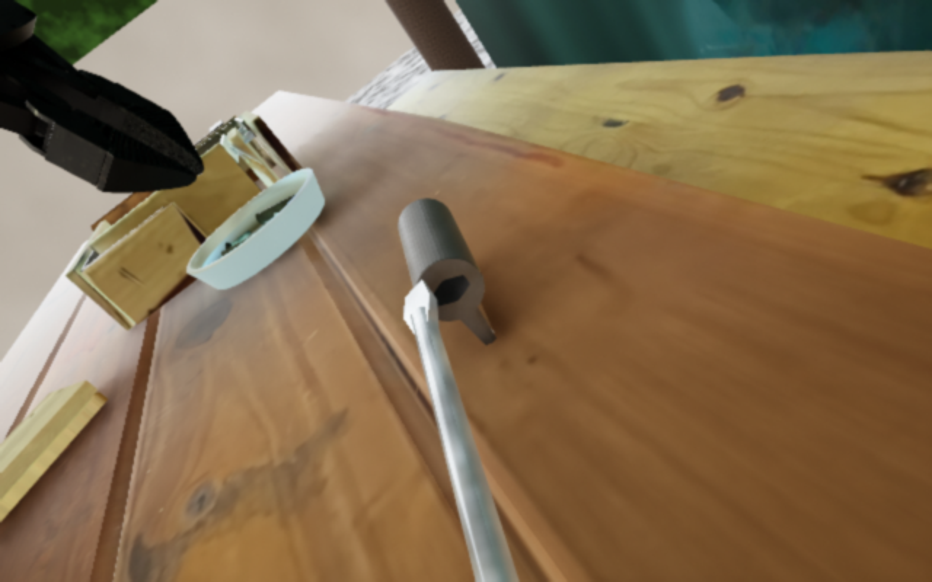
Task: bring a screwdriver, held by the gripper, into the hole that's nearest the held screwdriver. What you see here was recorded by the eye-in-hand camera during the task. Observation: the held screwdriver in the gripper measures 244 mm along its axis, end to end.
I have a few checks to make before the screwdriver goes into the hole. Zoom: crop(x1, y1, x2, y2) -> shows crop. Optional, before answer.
crop(320, 180, 510, 370)
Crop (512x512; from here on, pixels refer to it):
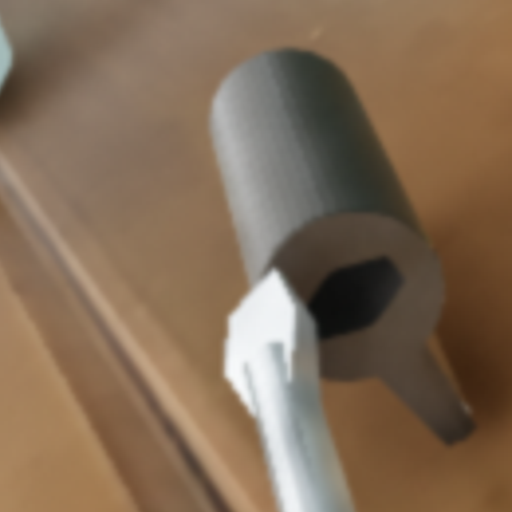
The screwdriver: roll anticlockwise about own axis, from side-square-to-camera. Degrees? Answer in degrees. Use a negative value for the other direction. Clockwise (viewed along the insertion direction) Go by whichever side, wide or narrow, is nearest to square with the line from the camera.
33
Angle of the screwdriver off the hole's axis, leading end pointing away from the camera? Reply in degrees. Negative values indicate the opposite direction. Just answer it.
0
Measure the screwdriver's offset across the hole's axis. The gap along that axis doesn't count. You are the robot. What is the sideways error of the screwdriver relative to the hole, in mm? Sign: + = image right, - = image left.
-9.3 mm
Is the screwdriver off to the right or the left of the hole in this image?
The left
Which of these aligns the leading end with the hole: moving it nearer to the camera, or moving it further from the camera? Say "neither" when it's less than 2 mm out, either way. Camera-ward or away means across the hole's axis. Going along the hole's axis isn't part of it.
further
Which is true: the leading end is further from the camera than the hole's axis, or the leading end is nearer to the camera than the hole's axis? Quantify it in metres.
nearer, 0.0045 m
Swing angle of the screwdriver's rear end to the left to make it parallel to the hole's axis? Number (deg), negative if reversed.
0
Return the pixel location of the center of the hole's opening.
(352, 298)
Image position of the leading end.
(255, 295)
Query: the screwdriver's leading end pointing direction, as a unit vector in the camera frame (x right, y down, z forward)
[-0.19, -0.42, 0.89]
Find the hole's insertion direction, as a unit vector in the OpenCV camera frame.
[-0.18, -0.42, 0.89]
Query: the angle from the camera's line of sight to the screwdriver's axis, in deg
26°
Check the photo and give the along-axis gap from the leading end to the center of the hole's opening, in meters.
0.0017 m
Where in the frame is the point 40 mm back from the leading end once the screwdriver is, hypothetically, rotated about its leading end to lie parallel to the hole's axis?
(309, 500)
